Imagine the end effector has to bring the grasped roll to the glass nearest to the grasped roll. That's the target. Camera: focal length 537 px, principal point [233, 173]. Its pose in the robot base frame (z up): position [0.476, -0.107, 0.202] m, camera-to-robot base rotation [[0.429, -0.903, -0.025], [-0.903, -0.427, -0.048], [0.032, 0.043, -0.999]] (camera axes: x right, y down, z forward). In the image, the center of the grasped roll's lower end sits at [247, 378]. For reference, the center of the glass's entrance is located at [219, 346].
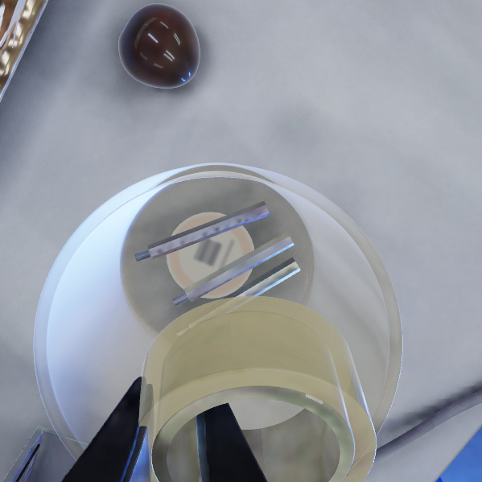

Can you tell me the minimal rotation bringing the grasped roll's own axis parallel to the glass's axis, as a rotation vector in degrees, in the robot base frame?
[-10, 21, 0]

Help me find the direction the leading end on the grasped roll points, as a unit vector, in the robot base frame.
[0.36, 0.18, -0.92]

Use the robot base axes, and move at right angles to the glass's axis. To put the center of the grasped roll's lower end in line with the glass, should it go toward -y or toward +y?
+y

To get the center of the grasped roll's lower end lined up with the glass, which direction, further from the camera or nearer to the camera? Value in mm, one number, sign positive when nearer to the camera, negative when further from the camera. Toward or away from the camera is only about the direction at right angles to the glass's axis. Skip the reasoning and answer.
3.1

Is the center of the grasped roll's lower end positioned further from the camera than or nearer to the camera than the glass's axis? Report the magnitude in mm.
3.1 mm further

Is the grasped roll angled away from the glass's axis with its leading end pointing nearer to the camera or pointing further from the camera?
nearer

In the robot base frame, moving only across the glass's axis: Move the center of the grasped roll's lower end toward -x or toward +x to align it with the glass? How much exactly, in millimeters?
0.1 mm +x

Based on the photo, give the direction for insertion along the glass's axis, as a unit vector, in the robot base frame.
[0.00, 0.00, -1.00]

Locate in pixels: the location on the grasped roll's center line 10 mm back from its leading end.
[251, 422]

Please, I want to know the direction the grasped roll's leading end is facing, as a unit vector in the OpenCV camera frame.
[-0.03, -0.44, 0.90]

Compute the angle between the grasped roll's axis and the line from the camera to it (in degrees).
47.2

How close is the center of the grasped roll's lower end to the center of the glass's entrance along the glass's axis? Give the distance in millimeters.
10.5 mm

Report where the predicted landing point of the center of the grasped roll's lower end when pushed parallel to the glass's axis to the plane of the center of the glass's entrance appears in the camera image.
[244, 358]

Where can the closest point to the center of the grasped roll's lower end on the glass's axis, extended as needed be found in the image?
[220, 365]
